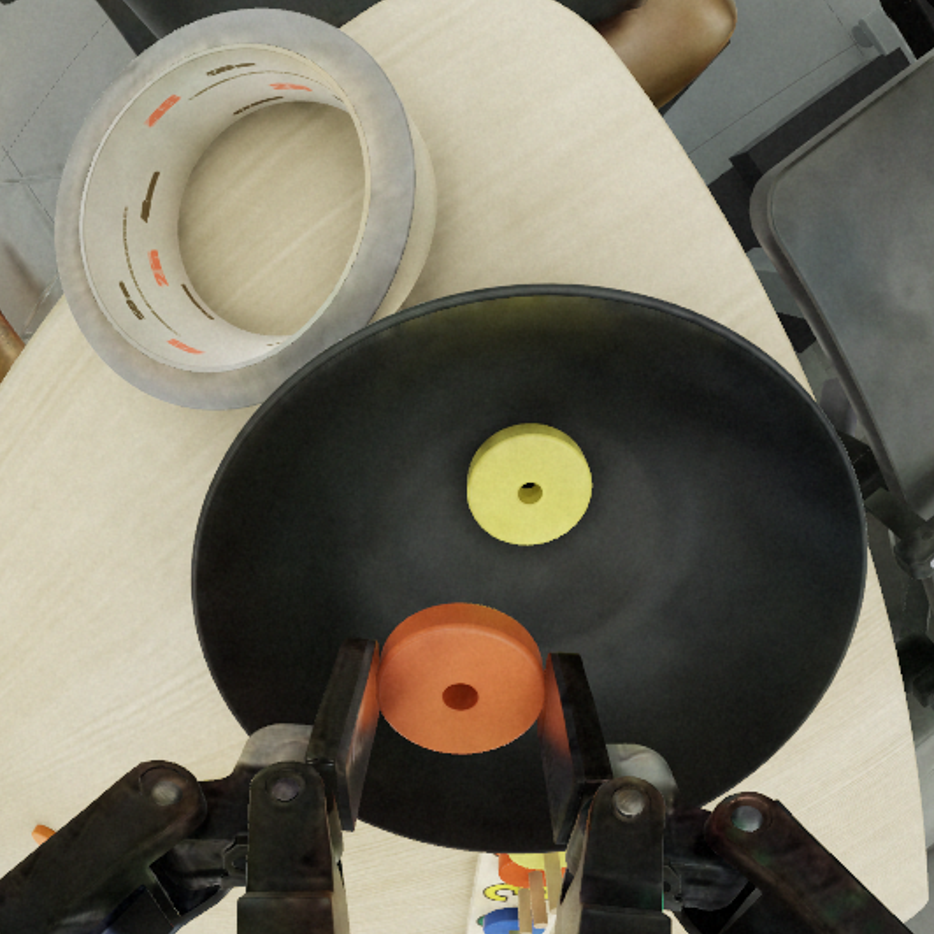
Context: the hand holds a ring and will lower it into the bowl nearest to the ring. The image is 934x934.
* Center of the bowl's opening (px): (543, 671)
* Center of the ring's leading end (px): (460, 668)
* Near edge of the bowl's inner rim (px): (541, 294)
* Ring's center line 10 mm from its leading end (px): (460, 696)
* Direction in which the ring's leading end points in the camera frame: [-0.02, -0.25, 0.97]
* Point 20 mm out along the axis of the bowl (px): (551, 733)
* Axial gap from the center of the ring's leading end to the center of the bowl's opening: 2 mm
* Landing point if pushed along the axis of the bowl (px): (461, 662)
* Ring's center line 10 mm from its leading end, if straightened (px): (459, 699)

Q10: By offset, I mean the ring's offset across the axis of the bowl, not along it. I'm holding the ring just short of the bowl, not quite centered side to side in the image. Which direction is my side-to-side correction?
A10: Rightward.

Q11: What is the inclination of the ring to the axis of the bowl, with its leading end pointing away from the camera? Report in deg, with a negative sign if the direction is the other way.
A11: 4.8

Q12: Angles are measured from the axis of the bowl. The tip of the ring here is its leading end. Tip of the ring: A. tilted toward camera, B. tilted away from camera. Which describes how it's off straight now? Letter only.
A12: B

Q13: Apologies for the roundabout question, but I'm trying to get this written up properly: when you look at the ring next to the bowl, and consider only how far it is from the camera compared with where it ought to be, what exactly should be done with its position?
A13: Move it farther from the camera

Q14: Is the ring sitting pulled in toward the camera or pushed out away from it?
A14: Pulled in toward the camera, 4 mm.
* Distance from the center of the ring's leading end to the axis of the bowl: 19 mm
